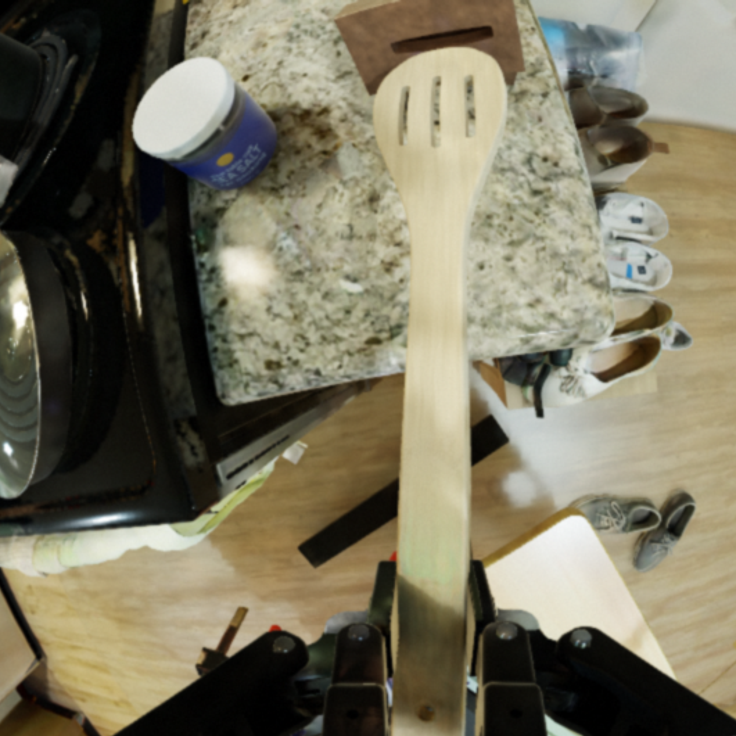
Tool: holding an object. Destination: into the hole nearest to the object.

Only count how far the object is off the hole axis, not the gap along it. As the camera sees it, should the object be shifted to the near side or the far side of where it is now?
the far side
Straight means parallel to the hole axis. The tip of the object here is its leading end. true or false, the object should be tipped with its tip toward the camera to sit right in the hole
false
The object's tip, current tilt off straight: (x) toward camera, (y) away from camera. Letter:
x
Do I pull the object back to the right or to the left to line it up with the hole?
left
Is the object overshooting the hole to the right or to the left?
right
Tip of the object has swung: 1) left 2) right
1
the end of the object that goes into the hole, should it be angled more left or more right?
right
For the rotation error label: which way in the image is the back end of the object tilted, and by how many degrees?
Right, 7°
